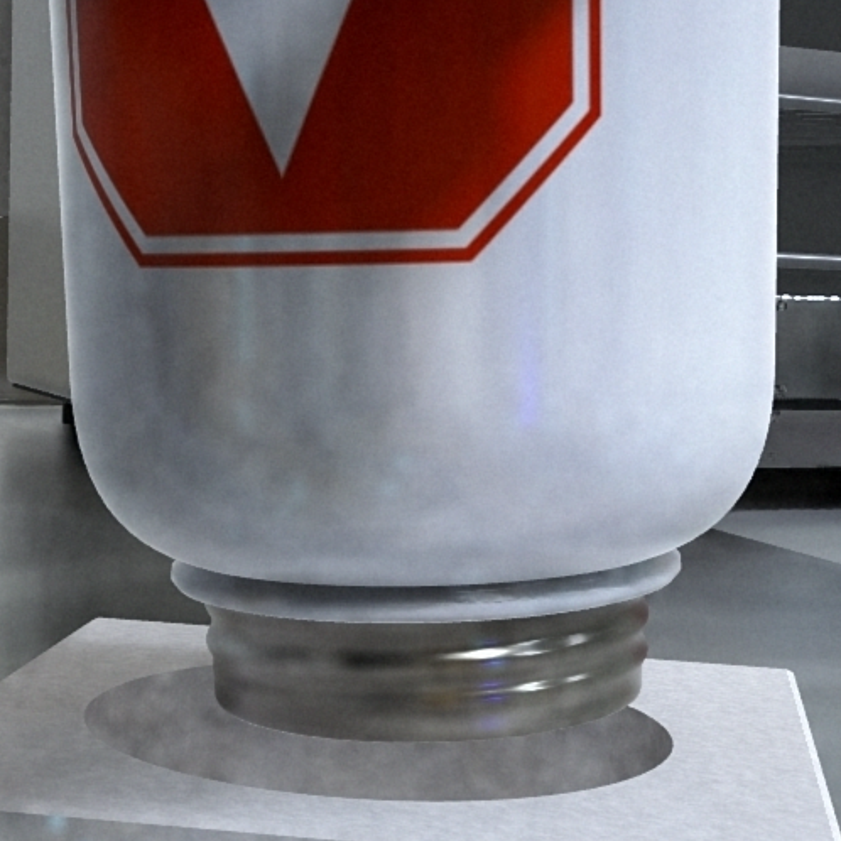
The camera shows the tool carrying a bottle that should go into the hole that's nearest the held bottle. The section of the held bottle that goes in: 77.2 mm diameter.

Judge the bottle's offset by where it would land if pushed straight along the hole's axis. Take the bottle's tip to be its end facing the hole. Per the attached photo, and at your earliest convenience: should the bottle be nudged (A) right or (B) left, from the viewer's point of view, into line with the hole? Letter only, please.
B

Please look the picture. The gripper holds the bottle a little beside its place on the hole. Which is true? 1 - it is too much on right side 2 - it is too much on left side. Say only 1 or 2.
1

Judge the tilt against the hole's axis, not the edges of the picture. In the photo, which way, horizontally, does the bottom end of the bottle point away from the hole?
Right

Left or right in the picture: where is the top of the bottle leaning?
Left

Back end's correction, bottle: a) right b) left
a

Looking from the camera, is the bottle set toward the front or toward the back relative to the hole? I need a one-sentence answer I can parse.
It is set toward the back.
